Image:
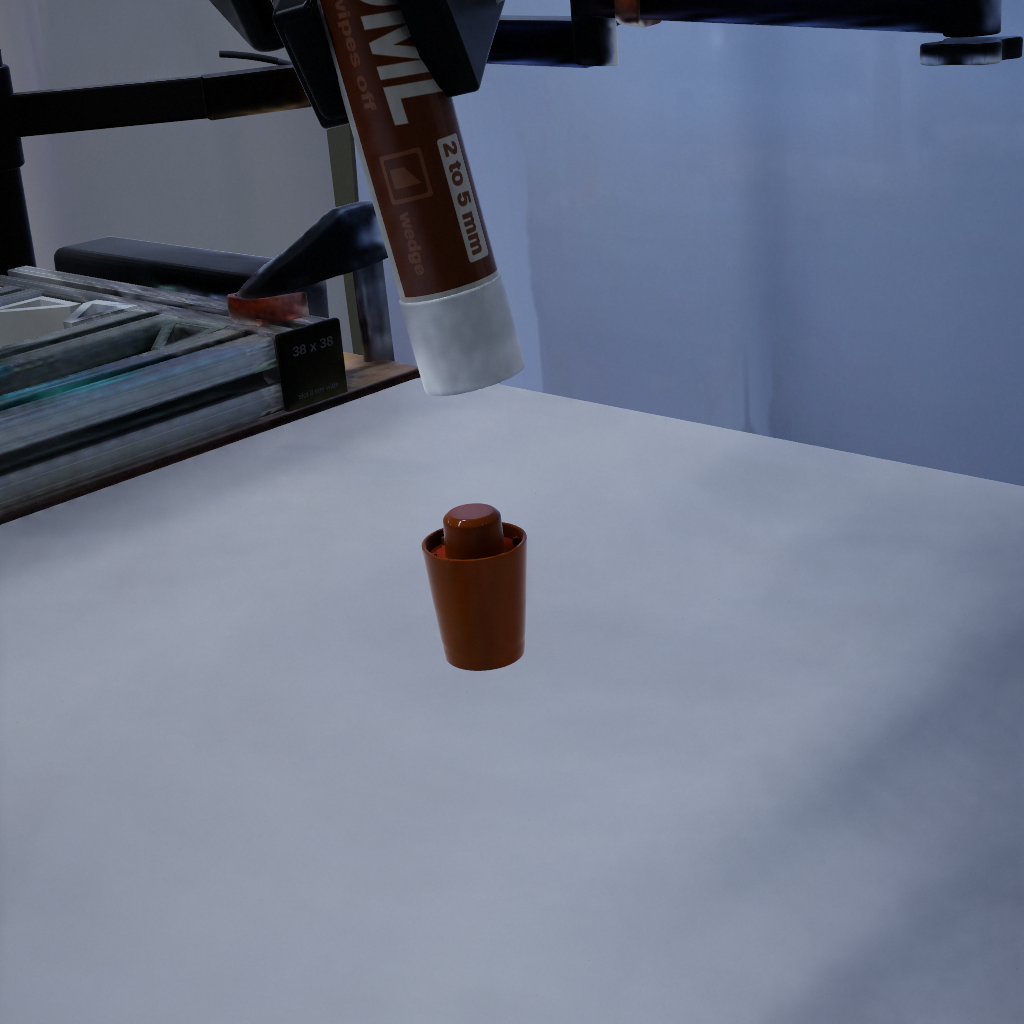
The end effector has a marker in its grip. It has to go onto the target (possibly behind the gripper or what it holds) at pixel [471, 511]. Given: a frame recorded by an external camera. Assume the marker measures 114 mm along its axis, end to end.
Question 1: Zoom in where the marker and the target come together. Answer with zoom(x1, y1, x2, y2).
zoom(190, 110, 730, 650)
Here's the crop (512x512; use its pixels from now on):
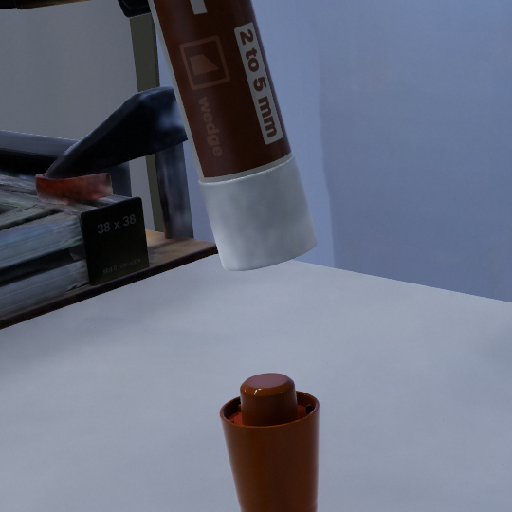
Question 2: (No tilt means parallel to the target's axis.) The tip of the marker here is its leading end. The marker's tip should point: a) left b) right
a
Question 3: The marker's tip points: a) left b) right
b
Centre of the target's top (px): [266, 380]
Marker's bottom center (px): [270, 254]
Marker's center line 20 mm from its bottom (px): [241, 148]
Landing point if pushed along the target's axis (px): [282, 376]
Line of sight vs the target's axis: 69 deg
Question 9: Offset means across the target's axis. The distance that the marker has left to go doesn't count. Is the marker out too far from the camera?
Yes
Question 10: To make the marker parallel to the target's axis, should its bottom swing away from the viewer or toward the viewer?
Away
